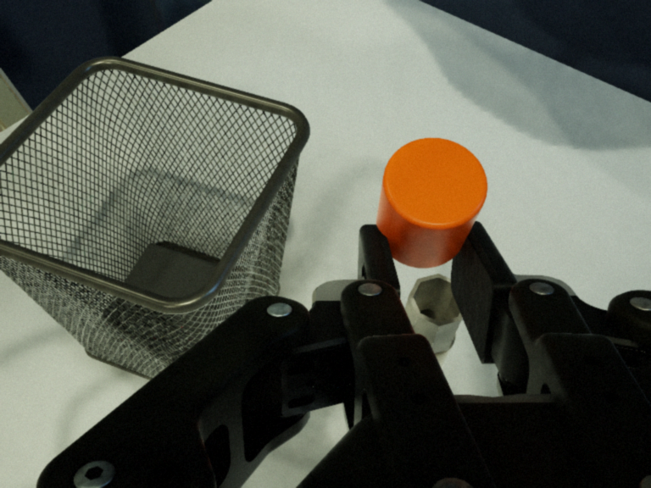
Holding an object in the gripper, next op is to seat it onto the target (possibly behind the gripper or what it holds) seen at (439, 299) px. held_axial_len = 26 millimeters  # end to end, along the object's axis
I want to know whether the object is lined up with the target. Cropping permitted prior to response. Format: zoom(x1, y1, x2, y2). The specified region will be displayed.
zoom(220, 110, 500, 390)
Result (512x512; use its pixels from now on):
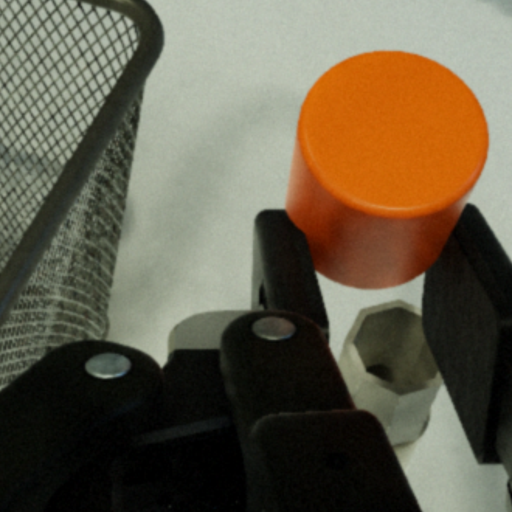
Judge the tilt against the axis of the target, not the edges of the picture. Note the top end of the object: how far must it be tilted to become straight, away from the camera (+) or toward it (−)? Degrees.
12°
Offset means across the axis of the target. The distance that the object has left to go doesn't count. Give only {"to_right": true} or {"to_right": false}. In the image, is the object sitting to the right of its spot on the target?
{"to_right": false}
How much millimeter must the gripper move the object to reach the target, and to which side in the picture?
11 mm to the right
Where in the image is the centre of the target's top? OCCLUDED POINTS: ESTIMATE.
(400, 345)
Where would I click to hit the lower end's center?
(366, 215)
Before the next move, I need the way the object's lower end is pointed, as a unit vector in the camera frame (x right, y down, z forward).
[0.01, 0.39, 0.92]
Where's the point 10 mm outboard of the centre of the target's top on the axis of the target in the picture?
(410, 315)
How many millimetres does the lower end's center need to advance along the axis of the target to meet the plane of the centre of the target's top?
36 mm
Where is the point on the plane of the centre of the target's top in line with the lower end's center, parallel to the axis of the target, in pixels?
(335, 340)
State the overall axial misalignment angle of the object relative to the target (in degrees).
13
